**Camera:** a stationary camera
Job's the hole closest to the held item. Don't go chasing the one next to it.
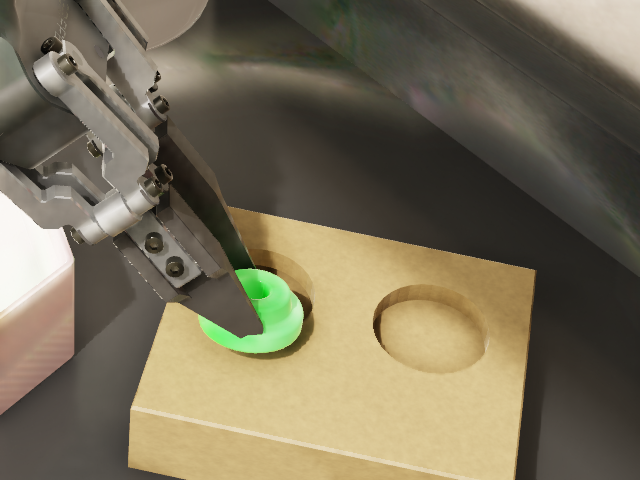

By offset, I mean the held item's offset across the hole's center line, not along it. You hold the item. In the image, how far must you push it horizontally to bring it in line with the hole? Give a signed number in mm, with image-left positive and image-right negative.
-1.0 mm
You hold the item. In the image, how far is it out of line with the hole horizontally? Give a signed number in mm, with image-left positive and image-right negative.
+1.0 mm
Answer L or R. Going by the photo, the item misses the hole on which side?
L
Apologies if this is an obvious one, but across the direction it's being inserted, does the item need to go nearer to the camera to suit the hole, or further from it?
further
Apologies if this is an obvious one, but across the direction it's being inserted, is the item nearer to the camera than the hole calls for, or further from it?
nearer
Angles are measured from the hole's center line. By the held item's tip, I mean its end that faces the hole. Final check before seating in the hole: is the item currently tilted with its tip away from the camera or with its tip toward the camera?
It is tilted with its tip 12° toward the camera.
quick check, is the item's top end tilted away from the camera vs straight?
yes
